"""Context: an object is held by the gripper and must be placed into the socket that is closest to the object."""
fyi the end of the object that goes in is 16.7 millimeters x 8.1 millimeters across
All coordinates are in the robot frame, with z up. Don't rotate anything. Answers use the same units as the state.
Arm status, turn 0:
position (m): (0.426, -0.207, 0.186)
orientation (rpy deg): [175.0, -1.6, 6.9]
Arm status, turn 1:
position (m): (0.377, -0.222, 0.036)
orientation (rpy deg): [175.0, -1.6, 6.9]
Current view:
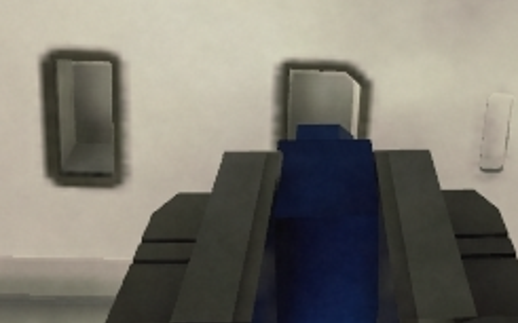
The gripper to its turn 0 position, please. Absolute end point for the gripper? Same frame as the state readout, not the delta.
(0.426, -0.207, 0.186)
